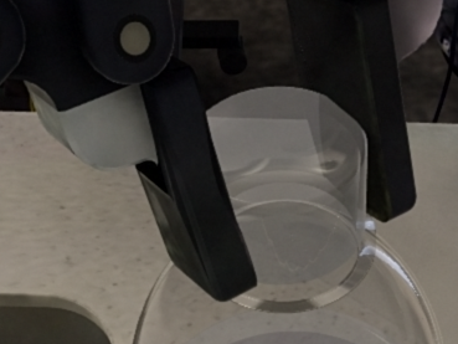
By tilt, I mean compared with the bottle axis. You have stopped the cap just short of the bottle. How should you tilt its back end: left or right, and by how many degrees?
Right, 2°
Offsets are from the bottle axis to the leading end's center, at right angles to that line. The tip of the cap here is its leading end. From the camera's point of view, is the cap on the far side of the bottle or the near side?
The far side
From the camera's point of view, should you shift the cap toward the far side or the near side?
The near side
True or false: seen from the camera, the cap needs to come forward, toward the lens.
True
